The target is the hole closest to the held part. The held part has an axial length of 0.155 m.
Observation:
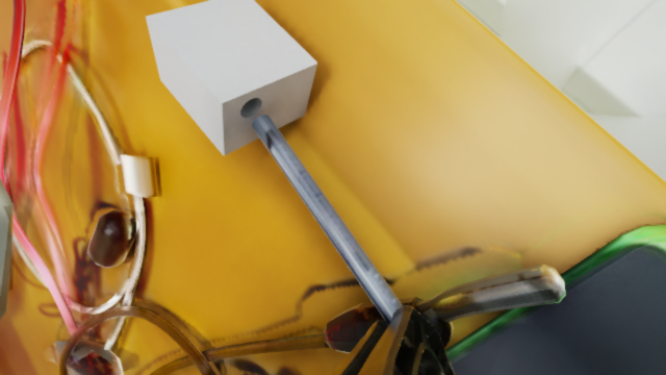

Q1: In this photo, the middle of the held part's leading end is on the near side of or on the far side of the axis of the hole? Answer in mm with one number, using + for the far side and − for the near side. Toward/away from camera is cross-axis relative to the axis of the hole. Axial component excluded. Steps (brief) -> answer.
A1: Leading end at (260, 121), hole at (251, 107)
Gap along the axis ≈ 2.3 mm
Pushed straight in, it lands at (256, 117)
Its miss has a component of 10.3 px to the far side
Scale that way ≈ 1.58 px/mm
Offset = 10.3 / 1.58 = 6.5 mm
Final answer: 6.5

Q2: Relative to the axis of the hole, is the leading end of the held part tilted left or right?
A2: right

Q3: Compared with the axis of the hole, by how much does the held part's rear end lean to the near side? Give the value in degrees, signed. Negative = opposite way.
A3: -2
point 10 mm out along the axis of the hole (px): (269, 127)
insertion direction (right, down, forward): [-0.65, -0.72, 0.25]
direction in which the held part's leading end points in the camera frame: [-0.57, -0.79, 0.21]
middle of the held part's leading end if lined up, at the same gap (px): (255, 112)
